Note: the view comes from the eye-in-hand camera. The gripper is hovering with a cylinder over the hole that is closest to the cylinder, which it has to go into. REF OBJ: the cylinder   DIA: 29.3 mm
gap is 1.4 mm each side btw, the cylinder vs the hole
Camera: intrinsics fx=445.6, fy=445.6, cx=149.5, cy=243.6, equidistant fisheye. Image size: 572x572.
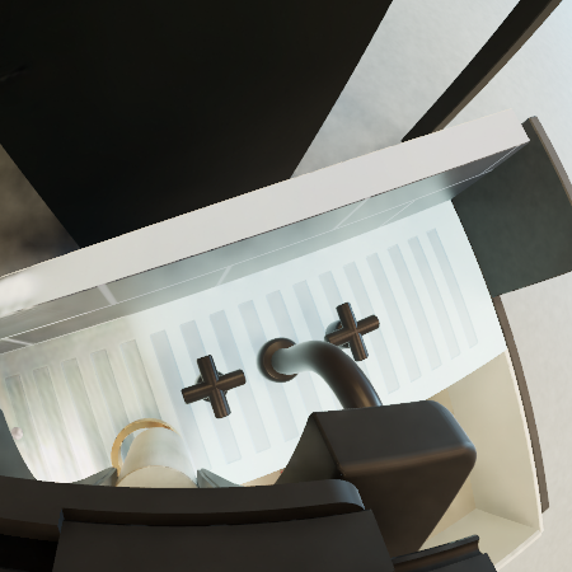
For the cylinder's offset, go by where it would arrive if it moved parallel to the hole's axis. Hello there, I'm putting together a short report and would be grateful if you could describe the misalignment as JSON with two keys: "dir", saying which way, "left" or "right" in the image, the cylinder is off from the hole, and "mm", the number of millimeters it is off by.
{"dir": "right", "mm": 5.4}
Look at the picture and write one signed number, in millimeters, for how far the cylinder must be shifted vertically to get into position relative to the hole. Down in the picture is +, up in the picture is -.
+4.2 mm
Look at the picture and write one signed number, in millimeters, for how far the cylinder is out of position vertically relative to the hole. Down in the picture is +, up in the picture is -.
-4.2 mm
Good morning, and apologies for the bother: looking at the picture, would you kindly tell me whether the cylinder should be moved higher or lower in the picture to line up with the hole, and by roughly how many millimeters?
Lower, by 4.2 mm
